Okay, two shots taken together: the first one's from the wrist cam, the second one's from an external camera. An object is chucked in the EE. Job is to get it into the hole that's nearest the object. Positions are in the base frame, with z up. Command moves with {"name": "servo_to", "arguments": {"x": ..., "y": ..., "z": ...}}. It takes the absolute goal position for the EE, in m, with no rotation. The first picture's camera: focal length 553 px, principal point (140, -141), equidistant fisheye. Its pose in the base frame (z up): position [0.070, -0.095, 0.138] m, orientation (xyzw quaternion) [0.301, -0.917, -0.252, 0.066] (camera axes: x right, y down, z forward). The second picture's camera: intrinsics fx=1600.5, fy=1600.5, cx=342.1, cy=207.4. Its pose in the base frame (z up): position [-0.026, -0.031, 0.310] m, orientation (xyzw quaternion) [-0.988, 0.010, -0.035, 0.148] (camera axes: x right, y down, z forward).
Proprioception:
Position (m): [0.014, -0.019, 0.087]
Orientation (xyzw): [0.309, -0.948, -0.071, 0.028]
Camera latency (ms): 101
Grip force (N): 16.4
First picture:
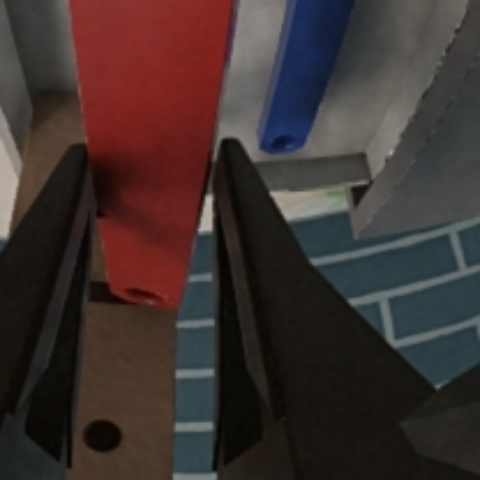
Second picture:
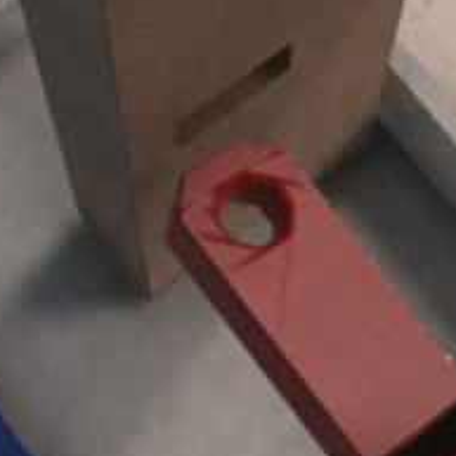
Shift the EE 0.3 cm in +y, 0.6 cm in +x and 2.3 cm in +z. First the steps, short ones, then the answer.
Now at [0.014, -0.019, 0.087]
Move by [0.006, 0.003, 0.023]
x: 0.014 + 0.006 = 0.020
y: -0.019 + 0.003 = -0.016
z: 0.087 + 0.023 = 0.110
Final answer: {"name": "servo_to", "arguments": {"x": 0.020, "y": -0.016, "z": 0.110}}
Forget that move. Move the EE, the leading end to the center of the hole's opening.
{"name": "servo_to", "arguments": {"x": 0.018, "y": -0.007, "z": 0.084}}
